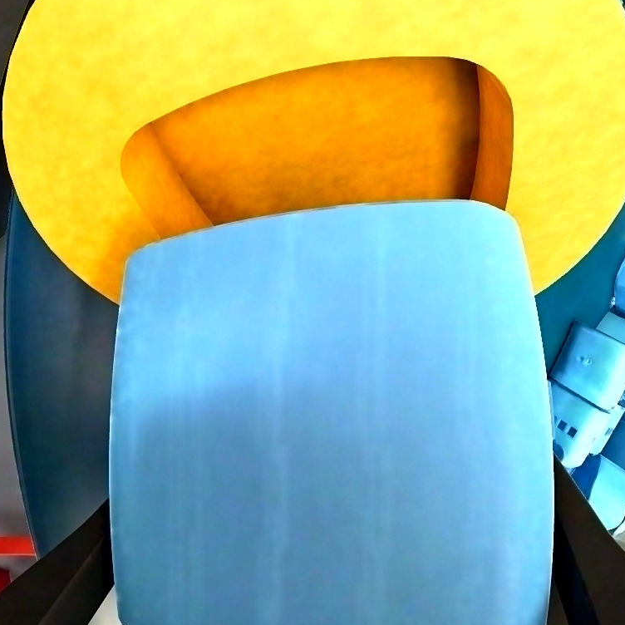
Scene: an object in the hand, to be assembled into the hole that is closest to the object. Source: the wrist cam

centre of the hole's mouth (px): [333, 228]
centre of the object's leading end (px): [333, 294]
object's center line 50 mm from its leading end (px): [340, 525]
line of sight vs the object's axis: 70°
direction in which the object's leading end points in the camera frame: [-0.02, -0.95, 0.30]
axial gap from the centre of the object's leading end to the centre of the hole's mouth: 1.1 cm
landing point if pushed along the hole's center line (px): [331, 255]
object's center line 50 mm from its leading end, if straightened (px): [342, 532]

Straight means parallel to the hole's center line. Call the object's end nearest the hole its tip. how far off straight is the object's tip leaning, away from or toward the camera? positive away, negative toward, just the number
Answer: -11°

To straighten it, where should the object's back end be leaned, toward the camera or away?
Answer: It should be leaned toward the camera.

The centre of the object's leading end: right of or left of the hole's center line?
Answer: left

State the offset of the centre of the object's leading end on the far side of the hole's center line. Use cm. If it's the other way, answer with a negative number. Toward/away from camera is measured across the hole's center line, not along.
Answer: 1.0

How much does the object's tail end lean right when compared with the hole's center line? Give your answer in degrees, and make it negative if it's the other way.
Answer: -1
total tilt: 11°
